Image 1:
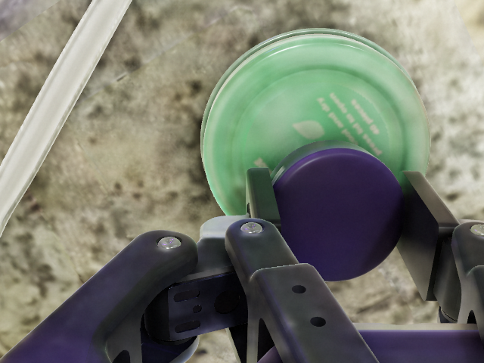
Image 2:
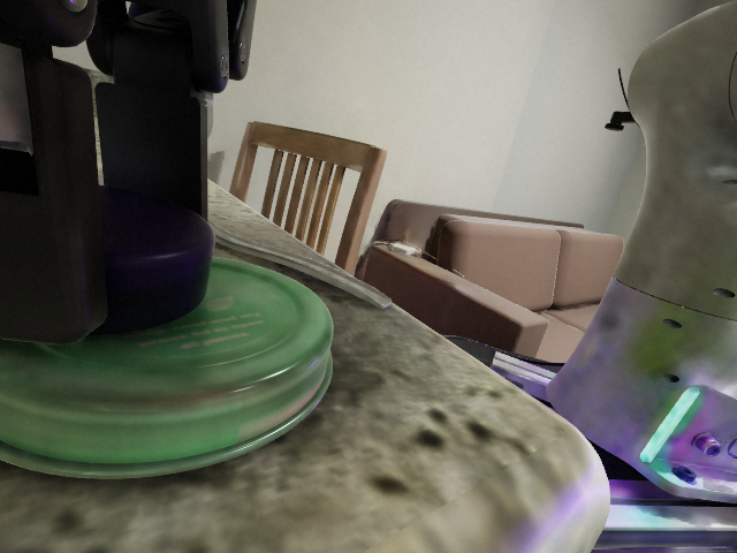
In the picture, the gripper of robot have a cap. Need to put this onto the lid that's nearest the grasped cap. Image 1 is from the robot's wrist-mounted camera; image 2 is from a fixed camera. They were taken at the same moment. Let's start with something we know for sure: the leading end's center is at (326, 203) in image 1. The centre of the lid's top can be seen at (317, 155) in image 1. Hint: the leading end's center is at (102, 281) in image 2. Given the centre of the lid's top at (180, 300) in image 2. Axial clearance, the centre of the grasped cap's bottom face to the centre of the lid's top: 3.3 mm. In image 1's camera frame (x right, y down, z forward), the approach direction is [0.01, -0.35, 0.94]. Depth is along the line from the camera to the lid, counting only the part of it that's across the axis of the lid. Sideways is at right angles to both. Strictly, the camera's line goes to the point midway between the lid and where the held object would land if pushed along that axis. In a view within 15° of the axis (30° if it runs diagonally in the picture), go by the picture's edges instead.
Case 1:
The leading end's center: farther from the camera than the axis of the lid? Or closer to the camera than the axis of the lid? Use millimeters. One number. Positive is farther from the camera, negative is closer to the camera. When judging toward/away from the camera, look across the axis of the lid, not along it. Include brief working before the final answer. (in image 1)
Image 1: leading end at (326, 203), lid at (317, 155)
Image 2: leading end at (102, 281), lid at (180, 300)
Let g be the gap along the axis, d the offset away from image 1's camera, and s the offset to the right in image 1
s ≈ -2.1 mm
In image 1 it looks 14.9 mm out along the axis: 0.33 g + 0.94 d + 0.02 s = 14.9
In image 2 it looks 3.7 mm out along the axis: 0.91 g - 0.01 d - 0.42 s = 3.7
Solving: g = 3.3 mm, d = 14.8 mm
Answer: 14.8

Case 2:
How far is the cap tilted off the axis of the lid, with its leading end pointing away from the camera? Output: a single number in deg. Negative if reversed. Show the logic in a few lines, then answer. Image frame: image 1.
If it were straight, the cap would be seen about 24° from end-on
It's seen about 21° from end-on
Its tail end leans 24 - 21 = 3° closer to the camera, so its leading end points farther from the camera
Answer: 3

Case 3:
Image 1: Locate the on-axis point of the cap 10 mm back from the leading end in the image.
(334, 213)

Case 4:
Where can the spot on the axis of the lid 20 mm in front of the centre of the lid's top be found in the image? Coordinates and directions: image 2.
(185, 212)

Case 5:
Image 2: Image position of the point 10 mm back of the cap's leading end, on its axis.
(104, 236)

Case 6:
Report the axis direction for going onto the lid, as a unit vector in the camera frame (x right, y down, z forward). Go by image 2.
[-0.20, 0.93, 0.31]

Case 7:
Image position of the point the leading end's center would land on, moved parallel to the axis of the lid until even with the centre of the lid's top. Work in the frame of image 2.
(102, 295)

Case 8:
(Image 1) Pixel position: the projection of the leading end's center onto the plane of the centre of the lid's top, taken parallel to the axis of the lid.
(325, 199)
